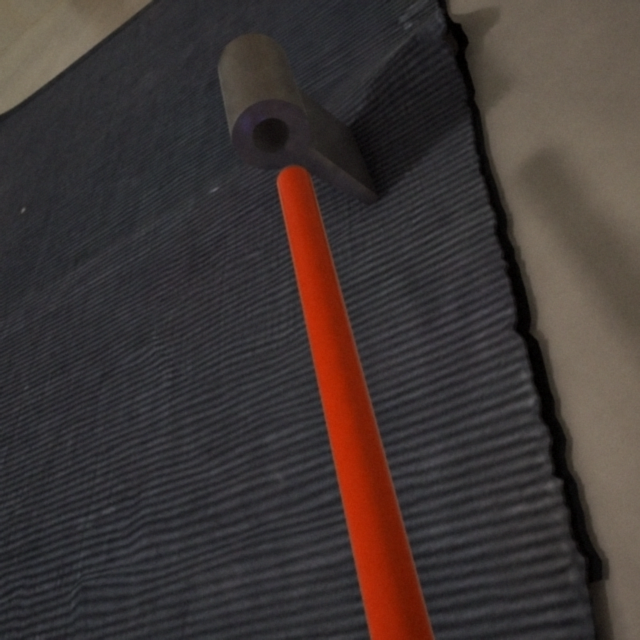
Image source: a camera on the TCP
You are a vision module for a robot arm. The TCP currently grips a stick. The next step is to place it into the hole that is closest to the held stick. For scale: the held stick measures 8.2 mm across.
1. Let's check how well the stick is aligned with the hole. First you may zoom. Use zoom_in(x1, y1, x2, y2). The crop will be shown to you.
zoom_in(150, 30, 350, 230)
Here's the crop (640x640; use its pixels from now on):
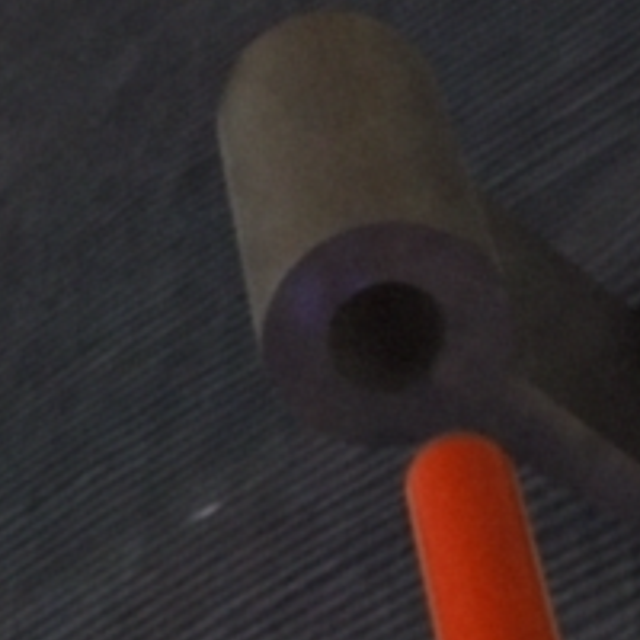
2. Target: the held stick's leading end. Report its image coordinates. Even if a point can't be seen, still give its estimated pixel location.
(459, 479)
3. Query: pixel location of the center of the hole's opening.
(388, 338)
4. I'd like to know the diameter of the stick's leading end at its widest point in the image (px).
111 px
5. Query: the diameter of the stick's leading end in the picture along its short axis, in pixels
94 px
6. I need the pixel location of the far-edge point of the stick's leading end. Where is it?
(471, 524)
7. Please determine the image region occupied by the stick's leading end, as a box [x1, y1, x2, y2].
[404, 431, 514, 526]
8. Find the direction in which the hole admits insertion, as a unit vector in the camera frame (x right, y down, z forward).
[-0.18, -0.69, 0.70]
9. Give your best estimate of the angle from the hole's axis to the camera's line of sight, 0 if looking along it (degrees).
31°
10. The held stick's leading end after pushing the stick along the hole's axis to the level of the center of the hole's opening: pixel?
(404, 285)
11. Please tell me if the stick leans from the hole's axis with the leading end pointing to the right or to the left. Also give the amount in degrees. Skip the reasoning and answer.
Right, 1°
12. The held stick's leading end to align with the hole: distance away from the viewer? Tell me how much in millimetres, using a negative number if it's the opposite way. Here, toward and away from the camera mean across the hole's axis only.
4.4
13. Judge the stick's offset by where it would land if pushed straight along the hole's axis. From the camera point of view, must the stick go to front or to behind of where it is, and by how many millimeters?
To behind, 4.4 mm
